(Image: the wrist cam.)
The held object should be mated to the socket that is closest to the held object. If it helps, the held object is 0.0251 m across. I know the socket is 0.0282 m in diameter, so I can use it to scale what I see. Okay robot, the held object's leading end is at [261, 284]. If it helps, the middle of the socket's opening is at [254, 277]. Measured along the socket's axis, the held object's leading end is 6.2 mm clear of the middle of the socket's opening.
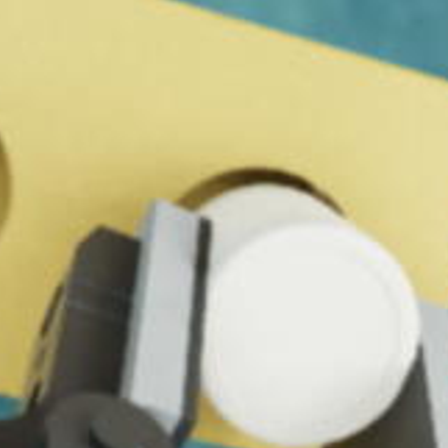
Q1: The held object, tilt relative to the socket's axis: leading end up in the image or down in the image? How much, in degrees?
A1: up, 3°

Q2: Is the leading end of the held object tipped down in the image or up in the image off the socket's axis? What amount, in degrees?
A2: up, 3°

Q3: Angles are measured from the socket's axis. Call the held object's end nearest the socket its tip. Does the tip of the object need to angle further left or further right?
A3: Further right

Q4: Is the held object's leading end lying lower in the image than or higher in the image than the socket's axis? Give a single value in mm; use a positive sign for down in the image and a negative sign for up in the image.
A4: 0

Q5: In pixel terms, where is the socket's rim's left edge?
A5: [144, 280]

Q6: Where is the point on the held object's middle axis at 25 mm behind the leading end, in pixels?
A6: [306, 336]

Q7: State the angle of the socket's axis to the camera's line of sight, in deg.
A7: 12°

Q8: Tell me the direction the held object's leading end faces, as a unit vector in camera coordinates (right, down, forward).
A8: [-0.20, -0.27, 0.94]

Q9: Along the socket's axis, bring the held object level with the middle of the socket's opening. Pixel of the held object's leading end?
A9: [255, 276]

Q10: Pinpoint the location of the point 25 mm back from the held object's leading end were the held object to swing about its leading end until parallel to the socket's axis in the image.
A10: [294, 325]
